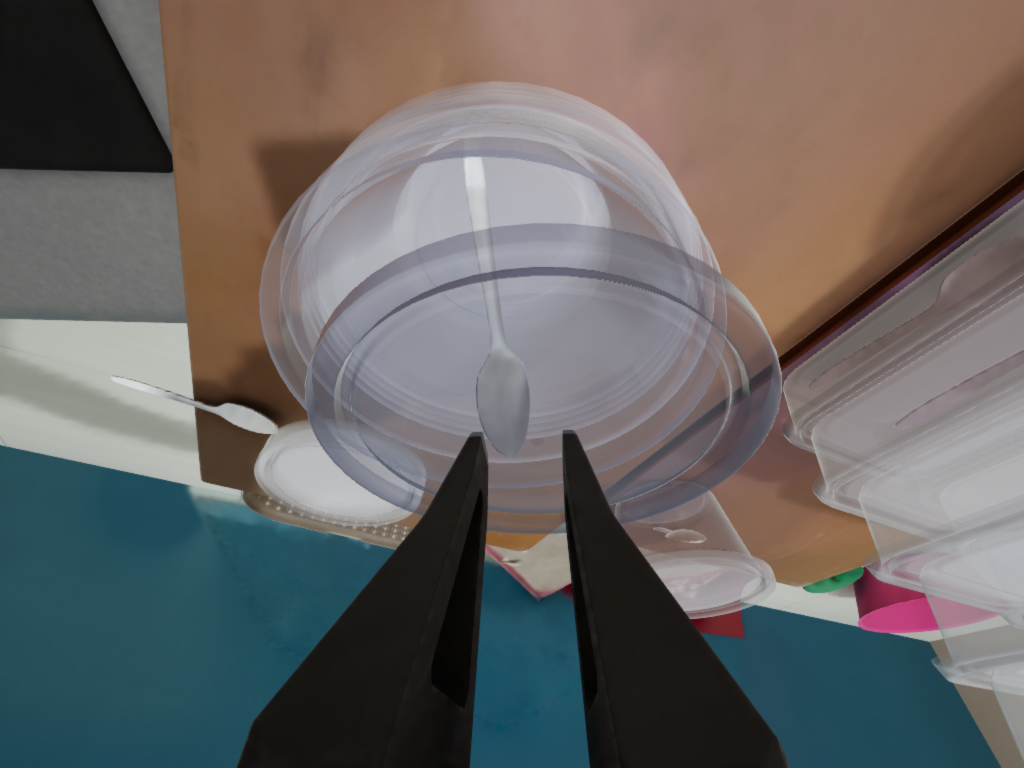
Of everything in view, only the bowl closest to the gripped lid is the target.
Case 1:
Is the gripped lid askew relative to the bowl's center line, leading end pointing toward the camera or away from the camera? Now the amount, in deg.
toward, 3 degrees
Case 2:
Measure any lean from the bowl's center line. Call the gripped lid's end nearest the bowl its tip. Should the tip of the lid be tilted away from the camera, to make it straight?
Yes
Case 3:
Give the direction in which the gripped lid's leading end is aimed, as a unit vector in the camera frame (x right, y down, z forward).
[0.02, -0.75, 0.66]
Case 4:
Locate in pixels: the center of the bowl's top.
[493, 376]
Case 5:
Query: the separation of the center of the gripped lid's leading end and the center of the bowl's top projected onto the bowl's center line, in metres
0.005 m
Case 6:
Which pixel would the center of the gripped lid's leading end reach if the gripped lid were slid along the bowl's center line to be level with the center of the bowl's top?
[536, 410]
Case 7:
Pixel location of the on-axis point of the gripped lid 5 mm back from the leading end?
[537, 438]
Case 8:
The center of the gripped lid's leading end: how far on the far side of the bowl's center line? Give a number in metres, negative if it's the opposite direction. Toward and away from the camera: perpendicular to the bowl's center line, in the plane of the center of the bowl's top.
0.014
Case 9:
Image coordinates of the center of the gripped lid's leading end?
[537, 423]
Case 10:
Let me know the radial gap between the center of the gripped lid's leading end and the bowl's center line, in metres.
0.018 m
